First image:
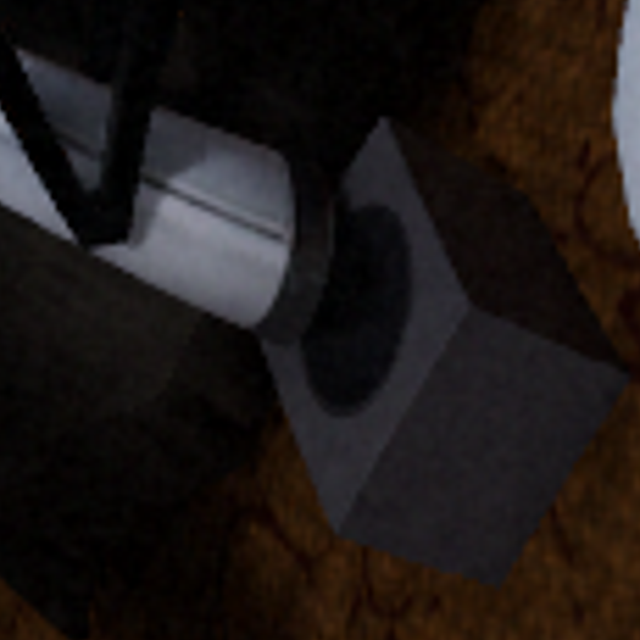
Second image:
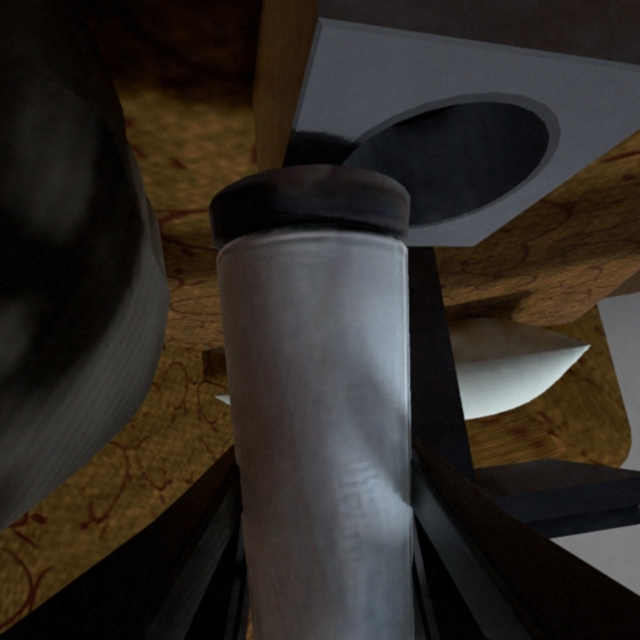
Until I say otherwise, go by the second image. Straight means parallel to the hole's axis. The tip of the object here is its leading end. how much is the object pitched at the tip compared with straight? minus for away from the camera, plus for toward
+5°

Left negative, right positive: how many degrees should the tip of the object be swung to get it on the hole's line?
-3°

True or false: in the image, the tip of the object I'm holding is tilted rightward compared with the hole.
True

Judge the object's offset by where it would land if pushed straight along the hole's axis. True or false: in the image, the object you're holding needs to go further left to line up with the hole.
False

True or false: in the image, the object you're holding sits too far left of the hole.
True

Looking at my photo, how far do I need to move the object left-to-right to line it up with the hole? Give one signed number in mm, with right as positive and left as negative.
+30.0 mm
